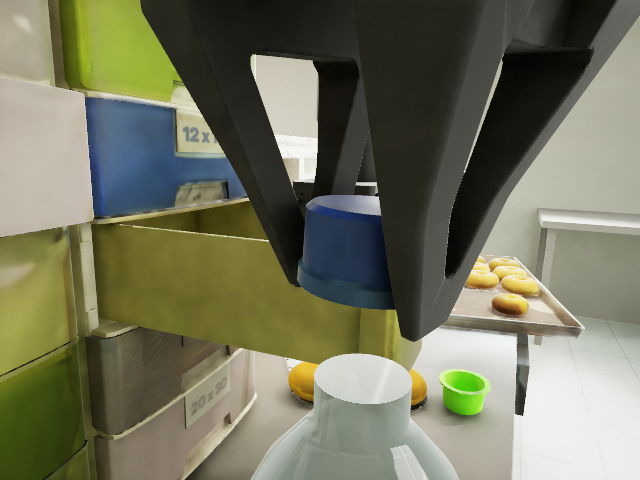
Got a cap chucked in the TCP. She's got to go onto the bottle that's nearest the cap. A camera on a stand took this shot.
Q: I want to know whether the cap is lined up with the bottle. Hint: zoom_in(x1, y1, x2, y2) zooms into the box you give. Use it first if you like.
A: zoom_in(280, 120, 570, 410)
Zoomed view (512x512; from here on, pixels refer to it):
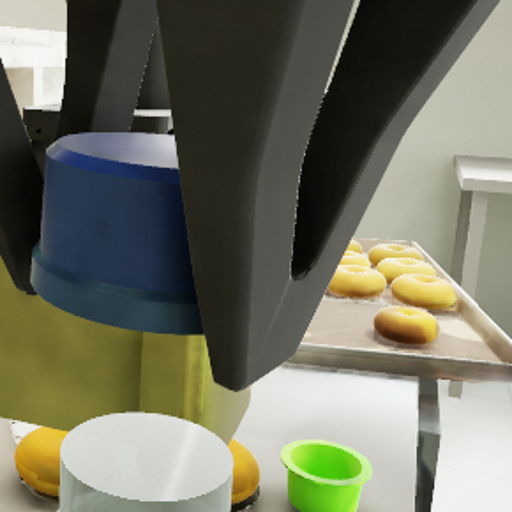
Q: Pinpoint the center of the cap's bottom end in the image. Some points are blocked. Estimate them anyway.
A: x=152, y=285
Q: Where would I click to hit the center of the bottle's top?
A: x=146, y=452
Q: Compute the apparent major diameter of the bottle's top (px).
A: 174 px
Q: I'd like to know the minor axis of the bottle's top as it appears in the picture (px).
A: 88 px
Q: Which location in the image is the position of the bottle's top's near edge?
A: x=143, y=501
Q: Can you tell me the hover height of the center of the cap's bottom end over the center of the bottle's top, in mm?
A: 26.4 mm
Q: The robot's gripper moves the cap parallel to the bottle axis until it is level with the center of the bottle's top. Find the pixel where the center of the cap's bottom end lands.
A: x=145, y=452
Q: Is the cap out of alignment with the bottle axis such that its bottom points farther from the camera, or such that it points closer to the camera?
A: farther
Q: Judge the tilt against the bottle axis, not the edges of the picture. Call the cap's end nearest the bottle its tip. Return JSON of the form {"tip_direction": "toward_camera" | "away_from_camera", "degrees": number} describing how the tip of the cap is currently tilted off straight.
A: {"tip_direction": "away_from_camera", "degrees": 2}
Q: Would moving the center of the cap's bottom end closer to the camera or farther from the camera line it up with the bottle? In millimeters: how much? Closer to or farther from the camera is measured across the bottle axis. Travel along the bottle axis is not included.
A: farther, 0.2 mm
